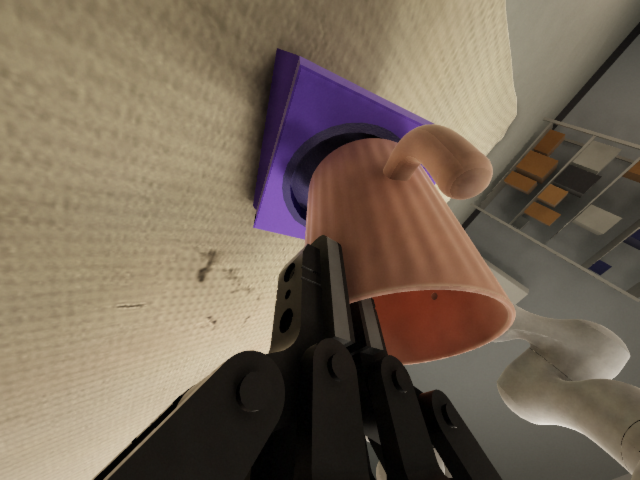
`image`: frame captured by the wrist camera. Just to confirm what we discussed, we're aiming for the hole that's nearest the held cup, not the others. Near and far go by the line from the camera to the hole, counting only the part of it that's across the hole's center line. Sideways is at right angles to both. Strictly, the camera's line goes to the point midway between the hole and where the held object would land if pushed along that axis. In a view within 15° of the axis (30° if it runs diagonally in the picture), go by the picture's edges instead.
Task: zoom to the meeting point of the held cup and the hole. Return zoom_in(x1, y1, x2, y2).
zoom_in(210, 30, 550, 370)
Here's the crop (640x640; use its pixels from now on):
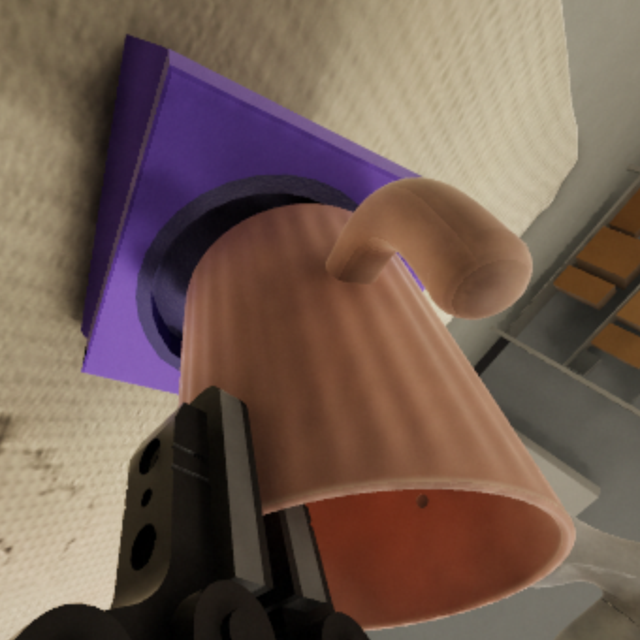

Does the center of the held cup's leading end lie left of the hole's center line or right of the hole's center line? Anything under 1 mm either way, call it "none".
Right

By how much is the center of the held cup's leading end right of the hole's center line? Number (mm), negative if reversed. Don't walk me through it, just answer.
10.3
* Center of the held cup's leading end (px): [289, 304]
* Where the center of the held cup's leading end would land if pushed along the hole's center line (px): [286, 295]

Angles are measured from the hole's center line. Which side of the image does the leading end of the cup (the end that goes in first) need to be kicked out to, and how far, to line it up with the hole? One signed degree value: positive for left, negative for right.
3°

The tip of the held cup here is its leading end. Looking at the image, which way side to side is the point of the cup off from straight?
Right
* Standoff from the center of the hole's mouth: 5.7 mm
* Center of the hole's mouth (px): [259, 303]
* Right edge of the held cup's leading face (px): [397, 272]
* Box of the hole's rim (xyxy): [152, 193, 369, 379]
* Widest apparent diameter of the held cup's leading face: 216 px
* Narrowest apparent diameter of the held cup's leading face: 170 px
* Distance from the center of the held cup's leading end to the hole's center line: 10.3 mm
